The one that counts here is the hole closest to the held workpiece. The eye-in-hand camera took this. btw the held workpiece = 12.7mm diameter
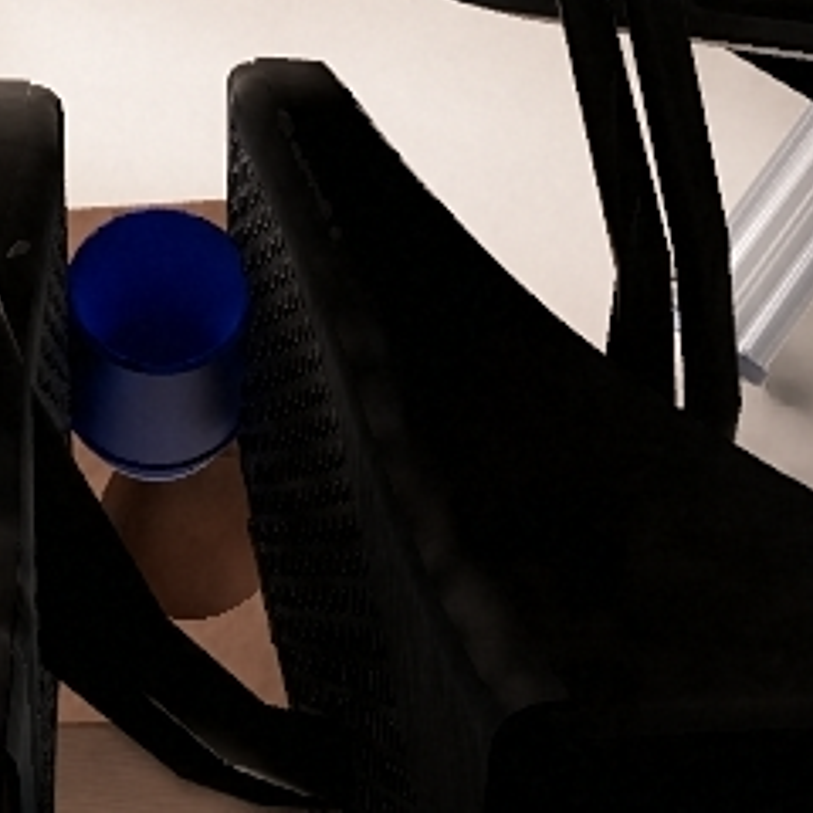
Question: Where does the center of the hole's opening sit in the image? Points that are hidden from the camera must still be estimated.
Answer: (192, 520)
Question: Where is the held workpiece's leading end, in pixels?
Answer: (156, 413)
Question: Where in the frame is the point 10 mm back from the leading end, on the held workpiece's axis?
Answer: (158, 339)
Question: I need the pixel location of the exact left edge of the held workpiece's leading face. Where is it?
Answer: (75, 410)
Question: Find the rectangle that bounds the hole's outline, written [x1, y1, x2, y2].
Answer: [97, 425, 288, 619]
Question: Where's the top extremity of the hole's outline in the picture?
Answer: (191, 425)
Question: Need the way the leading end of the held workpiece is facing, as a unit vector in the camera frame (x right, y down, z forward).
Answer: [-0.01, 0.63, 0.78]
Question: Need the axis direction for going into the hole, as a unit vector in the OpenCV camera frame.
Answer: [0.19, 0.49, 0.85]
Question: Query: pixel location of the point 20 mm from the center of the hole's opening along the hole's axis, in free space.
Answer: (149, 456)
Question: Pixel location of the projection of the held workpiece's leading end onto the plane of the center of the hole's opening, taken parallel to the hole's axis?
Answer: (261, 582)
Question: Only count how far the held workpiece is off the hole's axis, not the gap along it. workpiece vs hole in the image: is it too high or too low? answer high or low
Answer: low
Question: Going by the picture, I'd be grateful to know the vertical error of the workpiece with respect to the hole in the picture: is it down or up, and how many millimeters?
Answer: Down, 5.8 mm
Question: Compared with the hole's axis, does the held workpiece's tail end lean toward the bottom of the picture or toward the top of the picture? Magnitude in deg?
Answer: 9° up
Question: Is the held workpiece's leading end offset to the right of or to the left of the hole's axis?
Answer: Right
